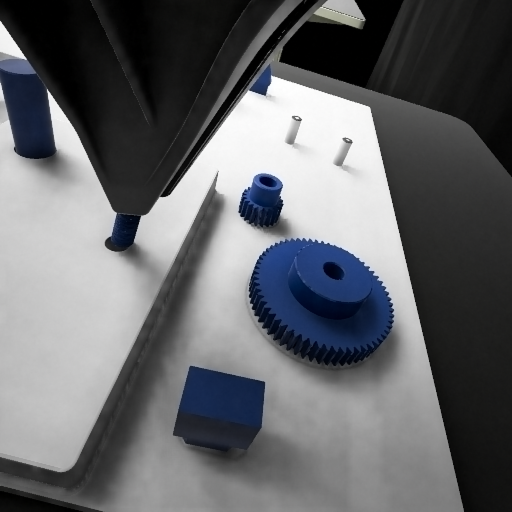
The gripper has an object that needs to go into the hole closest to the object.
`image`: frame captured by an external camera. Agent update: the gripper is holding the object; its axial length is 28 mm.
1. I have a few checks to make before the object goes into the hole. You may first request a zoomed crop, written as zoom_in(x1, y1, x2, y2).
zoom_in(70, 180, 170, 280)
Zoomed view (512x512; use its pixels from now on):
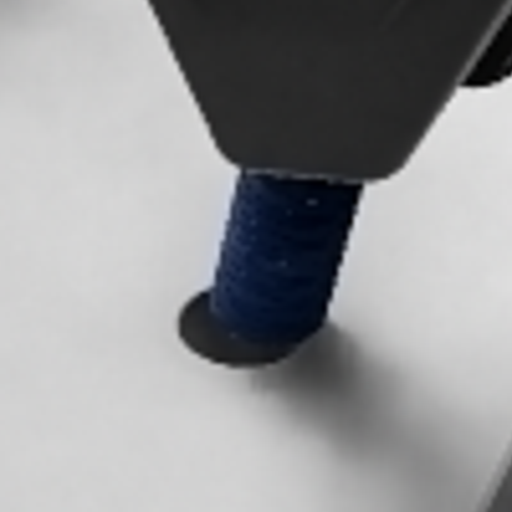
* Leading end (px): [268, 307]
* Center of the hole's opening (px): [244, 322]
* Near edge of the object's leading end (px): [268, 350]
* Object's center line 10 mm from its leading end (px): [292, 215]
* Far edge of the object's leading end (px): [268, 265]
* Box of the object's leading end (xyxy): [209, 265, 324, 349]
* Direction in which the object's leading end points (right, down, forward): [-0.42, 0.62, 0.67]
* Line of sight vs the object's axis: 41.8°
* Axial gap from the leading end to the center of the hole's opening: 1.9 mm
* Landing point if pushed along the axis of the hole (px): [268, 325]

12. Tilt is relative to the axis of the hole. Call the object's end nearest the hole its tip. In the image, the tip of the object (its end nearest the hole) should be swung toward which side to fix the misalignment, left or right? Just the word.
right

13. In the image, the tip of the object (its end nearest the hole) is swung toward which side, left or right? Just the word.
left

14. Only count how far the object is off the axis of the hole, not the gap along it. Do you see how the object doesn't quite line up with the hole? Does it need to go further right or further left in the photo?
It needs to go further left.

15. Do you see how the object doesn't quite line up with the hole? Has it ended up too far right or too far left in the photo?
It's ended up too far right.
